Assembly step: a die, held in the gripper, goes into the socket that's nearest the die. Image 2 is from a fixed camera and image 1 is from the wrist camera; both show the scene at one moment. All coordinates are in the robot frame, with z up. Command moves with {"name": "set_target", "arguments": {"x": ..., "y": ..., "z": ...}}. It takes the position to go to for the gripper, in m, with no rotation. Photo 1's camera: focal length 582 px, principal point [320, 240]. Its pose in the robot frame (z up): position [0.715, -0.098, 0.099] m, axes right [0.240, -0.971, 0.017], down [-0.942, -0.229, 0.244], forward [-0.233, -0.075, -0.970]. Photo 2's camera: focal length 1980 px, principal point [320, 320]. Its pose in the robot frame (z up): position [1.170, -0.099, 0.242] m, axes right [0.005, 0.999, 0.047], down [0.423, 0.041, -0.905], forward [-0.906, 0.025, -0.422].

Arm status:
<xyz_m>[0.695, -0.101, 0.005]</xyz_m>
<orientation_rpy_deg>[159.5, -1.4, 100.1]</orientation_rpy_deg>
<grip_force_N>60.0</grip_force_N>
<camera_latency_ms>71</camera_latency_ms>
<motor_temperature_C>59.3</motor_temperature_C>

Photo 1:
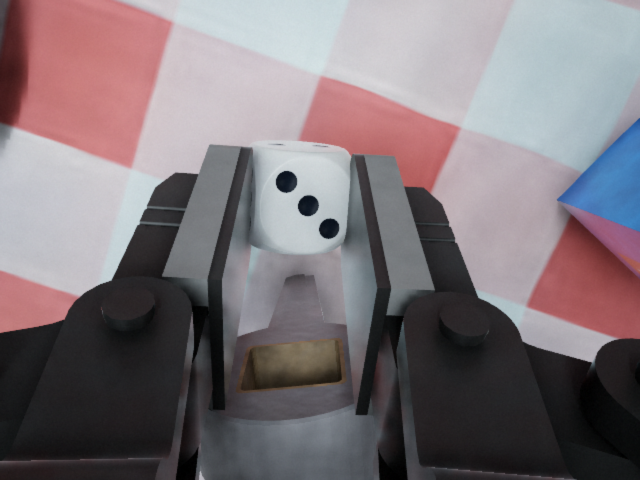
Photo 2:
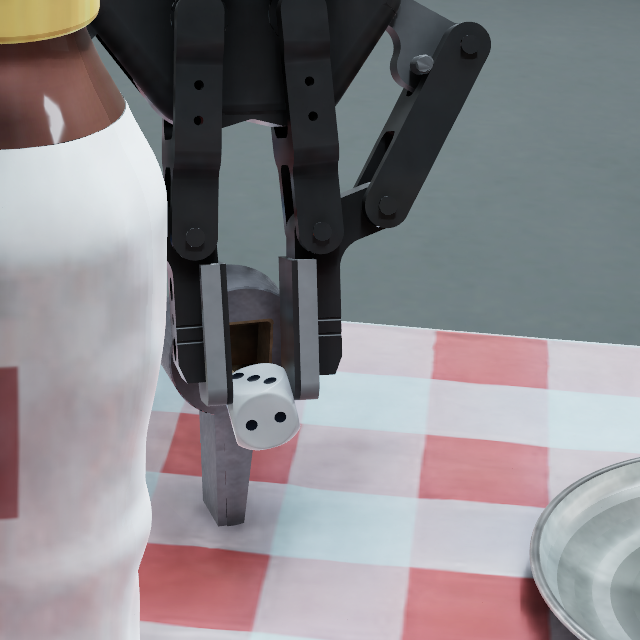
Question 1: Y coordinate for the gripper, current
-0.101

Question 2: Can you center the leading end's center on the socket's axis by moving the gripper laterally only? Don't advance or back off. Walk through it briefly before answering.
Now at [0.695, -0.101, 0.005]
Move by [-0.001, 0.002, 0.000]
x: 0.695 - 0.001 = 0.694
y: -0.101 + 0.002 = -0.099
z: 0.005 + 0.000 = 0.005
So: {"name": "set_target", "arguments": {"x": 0.694, "y": -0.099, "z": 0.005}}

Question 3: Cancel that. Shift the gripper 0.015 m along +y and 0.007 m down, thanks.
{"name": "set_target", "arguments": {"x": 0.695, "y": -0.086, "z": -0.002}}
